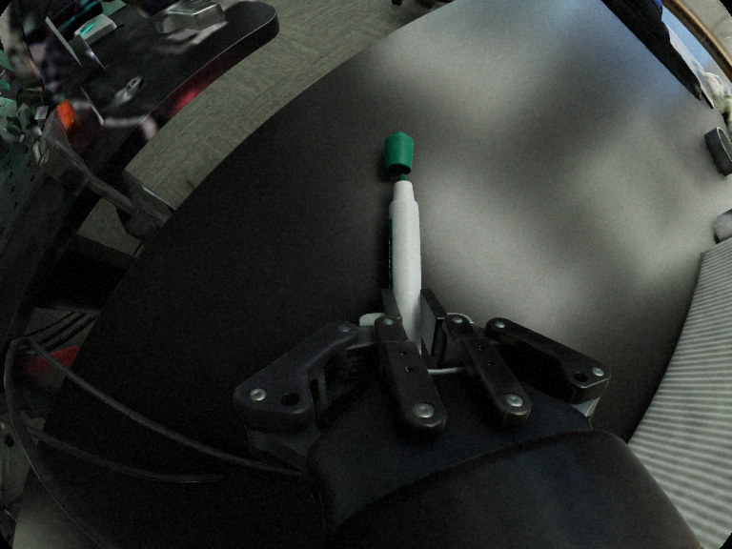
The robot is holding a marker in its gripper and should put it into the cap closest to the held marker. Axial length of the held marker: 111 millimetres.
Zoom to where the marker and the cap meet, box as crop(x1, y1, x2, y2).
crop(350, 130, 450, 230)
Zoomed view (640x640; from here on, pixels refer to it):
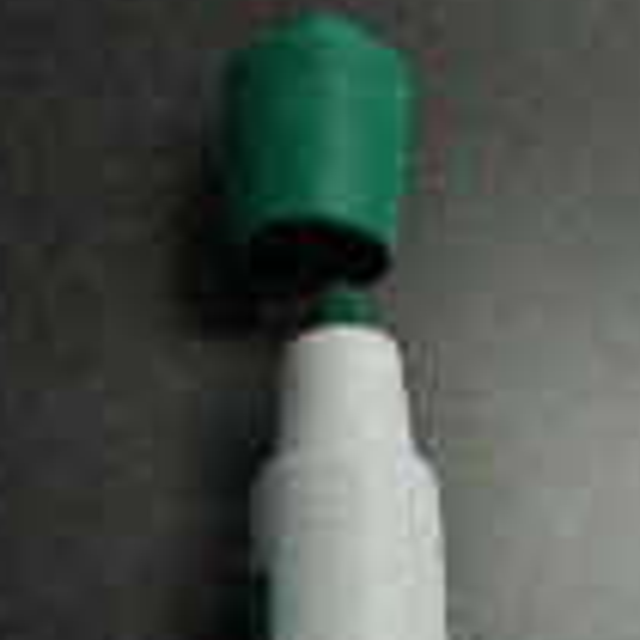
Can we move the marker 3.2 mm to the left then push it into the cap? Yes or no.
No. Tilt the marker's tail end 5 deg to the left, pivoting on its leading end. Then make that move, and push it straight in.
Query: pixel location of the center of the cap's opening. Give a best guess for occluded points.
(307, 259)
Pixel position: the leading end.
(338, 289)
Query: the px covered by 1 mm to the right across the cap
10.1
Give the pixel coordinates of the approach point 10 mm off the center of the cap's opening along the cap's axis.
(300, 346)
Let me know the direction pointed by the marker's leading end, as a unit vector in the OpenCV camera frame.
[0.02, -0.98, 0.20]
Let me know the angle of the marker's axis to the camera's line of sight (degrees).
60 deg
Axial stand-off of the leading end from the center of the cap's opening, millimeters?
3.3 mm
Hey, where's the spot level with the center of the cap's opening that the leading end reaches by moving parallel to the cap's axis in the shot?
(340, 260)
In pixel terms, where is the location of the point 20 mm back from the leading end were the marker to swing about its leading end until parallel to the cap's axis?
(324, 471)
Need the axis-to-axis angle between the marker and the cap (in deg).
5 deg
